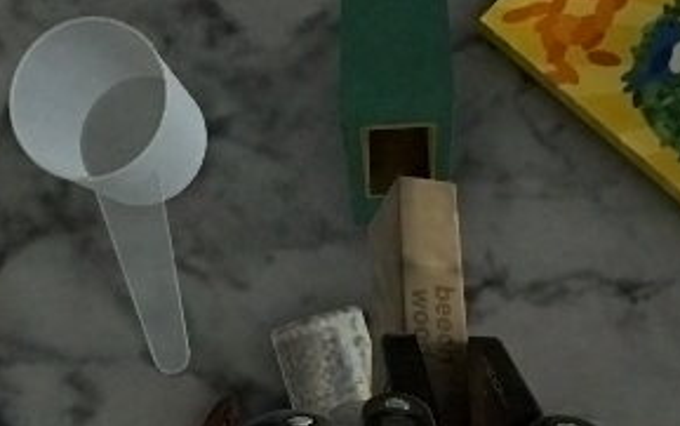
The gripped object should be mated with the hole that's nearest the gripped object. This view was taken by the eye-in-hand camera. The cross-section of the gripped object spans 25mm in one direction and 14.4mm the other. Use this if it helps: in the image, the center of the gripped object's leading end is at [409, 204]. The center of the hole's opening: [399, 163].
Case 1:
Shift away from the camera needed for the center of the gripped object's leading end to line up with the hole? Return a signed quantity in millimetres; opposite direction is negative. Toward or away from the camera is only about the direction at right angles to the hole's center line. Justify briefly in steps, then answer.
Leading end at [409, 204], hole at [399, 163]
Gap along the axis ≈ 16.3 mm
Pushed straight in, it lands at [407, 152]
Its miss has a component of 9.9 px nearer to the camera
Scale that way ≈ 2.41 px/mm
Offset = 9.9 / 2.41 = 4.1 mm
So: 4.1
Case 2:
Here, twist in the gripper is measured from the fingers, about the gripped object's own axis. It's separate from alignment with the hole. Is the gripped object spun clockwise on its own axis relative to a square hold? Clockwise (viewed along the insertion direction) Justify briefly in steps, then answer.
Across its leading end, its midline runs from [381, 201] to [437, 208]
Square in the fingers, that would run from [380, 203] to [438, 205]
So it's rolled about 10° clockwise
So: Yes
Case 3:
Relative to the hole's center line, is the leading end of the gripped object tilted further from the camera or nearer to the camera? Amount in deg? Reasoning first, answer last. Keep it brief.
If it were straight, the gripped object would be seen about 55° from end-on
It's seen about 59° from end-on
Its rear end leans 59 - 55 = 4° further from the camera, so its leading end points nearer to the camera
So: Nearer, 4°
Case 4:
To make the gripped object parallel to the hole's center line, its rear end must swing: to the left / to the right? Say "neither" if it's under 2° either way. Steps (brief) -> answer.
Leading end at [409, 204]
30 mm back along its center line: [414, 316]
If it were straight, that would be at [413, 312]
The difference has a component of 0.8 px to the right
At about 4.38 px/mm, that's 0.8 / 4.38 = 0.2 mm
Its rear end leans asin(0.2 / 30) = 0° that way
So: neither
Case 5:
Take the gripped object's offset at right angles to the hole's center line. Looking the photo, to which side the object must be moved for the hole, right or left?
Left
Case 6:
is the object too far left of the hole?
no
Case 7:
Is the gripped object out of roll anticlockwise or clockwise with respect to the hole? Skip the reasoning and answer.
Clockwise
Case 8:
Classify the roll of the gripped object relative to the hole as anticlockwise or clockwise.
Clockwise
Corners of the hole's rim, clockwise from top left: [363, 130], [432, 126], [430, 192], [369, 195]
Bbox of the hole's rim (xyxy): [363, 126, 432, 195]
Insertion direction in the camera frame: [0.03, -0.88, 0.47]
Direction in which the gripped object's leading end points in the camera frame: [0.02, -0.91, 0.42]
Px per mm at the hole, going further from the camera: 2.4
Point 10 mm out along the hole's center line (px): [400, 194]
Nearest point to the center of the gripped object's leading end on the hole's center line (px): [400, 214]
